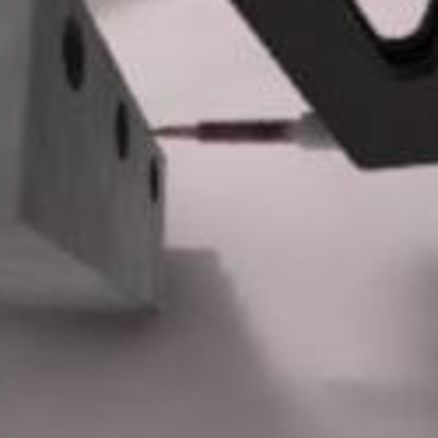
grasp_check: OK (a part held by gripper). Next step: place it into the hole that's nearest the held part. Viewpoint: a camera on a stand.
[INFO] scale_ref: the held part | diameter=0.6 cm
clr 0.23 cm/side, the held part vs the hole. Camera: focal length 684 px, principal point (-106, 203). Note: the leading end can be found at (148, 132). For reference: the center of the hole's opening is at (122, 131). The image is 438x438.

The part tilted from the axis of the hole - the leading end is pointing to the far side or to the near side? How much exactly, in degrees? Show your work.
If it were straight, the part would be seen about 80° from end-on
It's seen about 81° from end-on
Its tail end leans 81 - 80 = 1° to the far side, so its leading end points to the near side
Answer: 1° to the near side

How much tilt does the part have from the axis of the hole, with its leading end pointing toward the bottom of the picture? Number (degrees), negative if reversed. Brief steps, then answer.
Leading end at (148, 132)
20 mm back along its center line: (281, 131)
If it were straight, that would be at (281, 124)
The difference has a component of 7.5 px toward the bottom of the picture
At about 6.36 px/mm, that's 7.5 / 6.36 = 1.2 mm
Its tail end leans asin(1.2 / 20) = 3° that way, so its leading end points toward the top of the picture
Answer: -3

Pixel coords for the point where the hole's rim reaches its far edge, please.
(129, 130)

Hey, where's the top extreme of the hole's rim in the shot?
(121, 99)

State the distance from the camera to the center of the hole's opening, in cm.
12.5 cm

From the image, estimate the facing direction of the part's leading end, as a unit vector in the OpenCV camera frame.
[-0.87, -0.05, 0.49]

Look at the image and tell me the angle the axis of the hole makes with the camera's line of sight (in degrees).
78

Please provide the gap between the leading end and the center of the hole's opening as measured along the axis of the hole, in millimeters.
3.8

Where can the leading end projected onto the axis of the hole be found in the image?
(145, 129)
